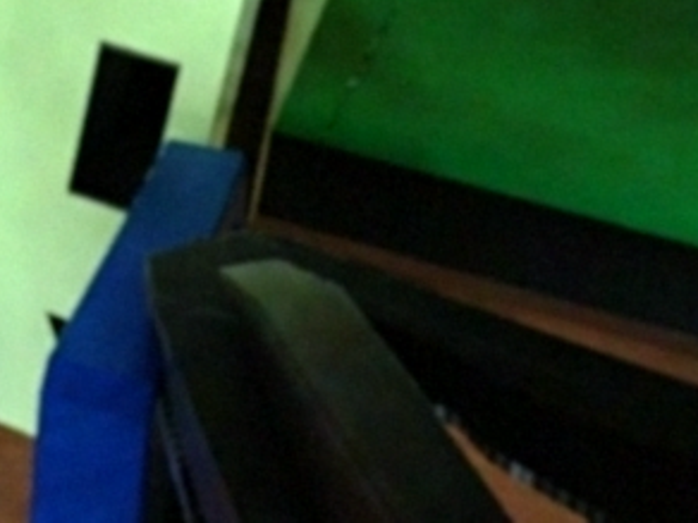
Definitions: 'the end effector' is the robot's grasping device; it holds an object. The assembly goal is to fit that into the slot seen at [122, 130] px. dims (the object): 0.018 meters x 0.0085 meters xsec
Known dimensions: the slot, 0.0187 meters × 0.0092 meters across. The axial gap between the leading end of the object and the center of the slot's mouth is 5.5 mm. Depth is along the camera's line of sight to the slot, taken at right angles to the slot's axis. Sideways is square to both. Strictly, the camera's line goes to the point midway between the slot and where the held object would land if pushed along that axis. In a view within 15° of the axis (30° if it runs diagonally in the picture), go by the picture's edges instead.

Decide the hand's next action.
Roll the object 8° clockwise, as seen from its rear end. Move the object 12.0 mm left and 0.9 mm towards the camera. Then push it straight in.
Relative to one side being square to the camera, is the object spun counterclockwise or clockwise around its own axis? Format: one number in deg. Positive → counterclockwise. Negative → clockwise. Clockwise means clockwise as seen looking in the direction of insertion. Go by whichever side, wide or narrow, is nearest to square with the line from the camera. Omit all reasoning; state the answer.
15
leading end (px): (206, 205)
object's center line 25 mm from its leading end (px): (160, 316)
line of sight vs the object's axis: 26°
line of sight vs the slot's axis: 24°
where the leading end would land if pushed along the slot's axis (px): (213, 186)
